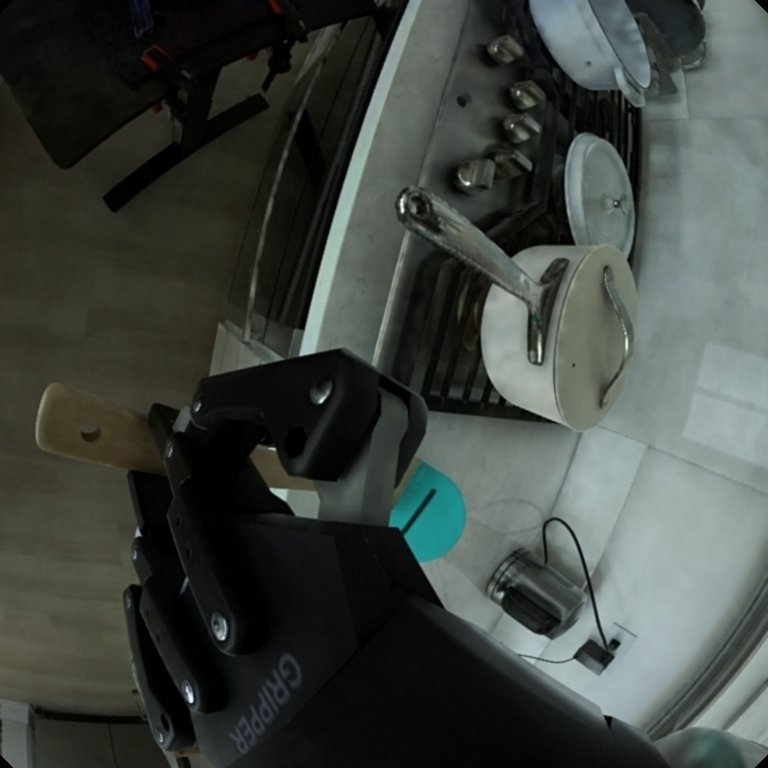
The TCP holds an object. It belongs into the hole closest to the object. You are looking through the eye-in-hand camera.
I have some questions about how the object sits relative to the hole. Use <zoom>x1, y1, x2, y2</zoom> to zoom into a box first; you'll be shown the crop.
<zoom>250, 410, 500, 660</zoom>
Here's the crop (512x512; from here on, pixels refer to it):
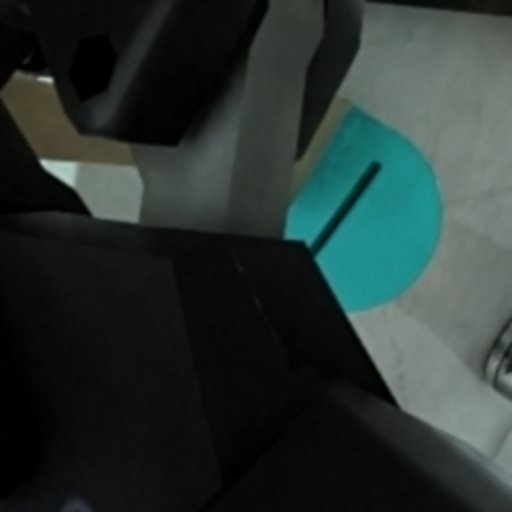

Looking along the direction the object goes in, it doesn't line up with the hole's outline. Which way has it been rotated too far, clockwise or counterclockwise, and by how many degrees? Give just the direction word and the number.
counterclockwise 4

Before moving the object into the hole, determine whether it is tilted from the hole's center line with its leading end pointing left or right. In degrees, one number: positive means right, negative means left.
15

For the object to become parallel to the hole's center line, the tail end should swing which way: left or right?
Right

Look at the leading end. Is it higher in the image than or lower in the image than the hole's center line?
Higher

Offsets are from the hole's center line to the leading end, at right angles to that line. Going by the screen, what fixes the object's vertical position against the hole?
Bring it lower

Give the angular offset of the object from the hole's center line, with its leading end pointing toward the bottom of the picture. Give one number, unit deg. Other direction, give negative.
1

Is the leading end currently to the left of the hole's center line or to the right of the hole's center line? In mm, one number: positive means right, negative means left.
-7.1

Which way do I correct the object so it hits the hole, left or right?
right

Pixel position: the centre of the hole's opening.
[339, 215]

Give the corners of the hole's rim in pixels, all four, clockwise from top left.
[373, 159], [382, 165], [305, 269], [296, 263]

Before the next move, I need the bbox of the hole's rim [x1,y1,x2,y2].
[296, 159, 382, 269]

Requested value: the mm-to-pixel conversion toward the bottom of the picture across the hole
2.1

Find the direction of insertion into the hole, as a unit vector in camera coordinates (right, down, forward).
[0.22, 0.29, 0.93]

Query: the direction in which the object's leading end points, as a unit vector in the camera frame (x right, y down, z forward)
[0.46, 0.28, 0.84]

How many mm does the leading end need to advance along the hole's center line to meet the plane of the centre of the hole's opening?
Hard to tell when looking along the axis: roughly 0 to 23 mm. A look from the side would settle it.

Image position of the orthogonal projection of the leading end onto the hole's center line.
[335, 216]

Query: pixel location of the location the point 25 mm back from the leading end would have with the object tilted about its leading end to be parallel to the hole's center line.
[310, 153]

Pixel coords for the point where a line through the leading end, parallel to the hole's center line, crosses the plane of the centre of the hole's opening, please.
[324, 155]
